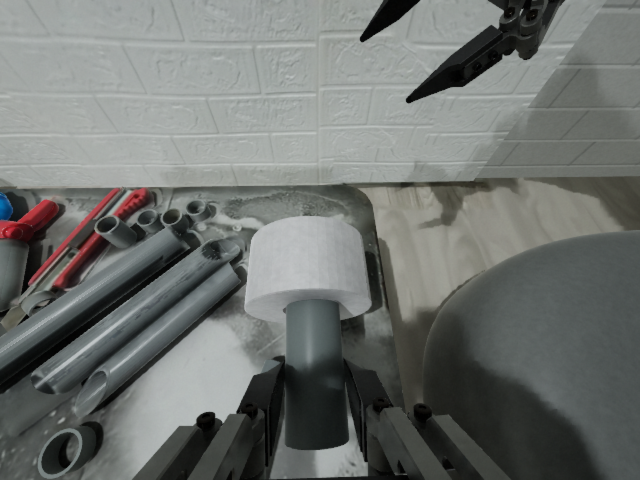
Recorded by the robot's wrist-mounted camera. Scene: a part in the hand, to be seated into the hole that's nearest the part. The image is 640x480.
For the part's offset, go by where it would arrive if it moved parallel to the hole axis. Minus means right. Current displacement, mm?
-2.5 mm

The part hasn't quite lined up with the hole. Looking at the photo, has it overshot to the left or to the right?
It has overshot to the right.

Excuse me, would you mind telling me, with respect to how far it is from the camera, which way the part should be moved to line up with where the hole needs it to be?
Farther from the camera

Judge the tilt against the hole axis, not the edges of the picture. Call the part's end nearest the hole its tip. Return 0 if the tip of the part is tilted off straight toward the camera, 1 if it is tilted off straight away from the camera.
0

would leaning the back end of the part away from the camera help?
no
